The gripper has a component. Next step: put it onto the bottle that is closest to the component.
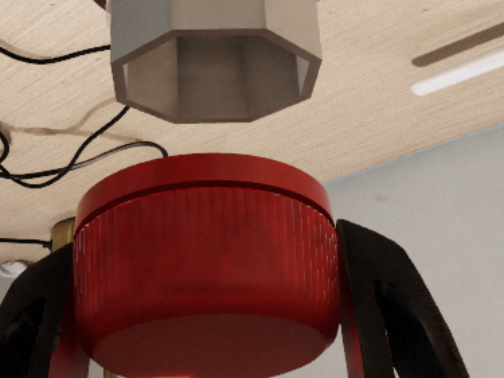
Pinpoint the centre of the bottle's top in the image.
(215, 81)
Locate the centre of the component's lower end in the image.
(203, 219)
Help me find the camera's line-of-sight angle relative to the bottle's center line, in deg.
63.2°
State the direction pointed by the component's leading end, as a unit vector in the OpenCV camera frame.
[-0.02, -0.87, 0.49]
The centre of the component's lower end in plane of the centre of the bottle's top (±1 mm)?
no
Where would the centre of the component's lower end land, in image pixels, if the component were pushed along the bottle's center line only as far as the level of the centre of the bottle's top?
(199, 113)
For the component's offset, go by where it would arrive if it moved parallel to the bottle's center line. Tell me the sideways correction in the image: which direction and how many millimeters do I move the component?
Right, 2 mm
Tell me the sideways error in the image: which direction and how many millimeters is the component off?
Left, 2 mm
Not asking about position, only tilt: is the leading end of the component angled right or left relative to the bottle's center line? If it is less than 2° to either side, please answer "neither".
neither
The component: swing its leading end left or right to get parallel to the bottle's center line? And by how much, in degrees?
right, 0.9°
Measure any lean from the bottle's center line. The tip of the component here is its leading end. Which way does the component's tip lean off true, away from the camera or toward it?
Away
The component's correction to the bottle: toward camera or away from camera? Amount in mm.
Toward camera, 8 mm.
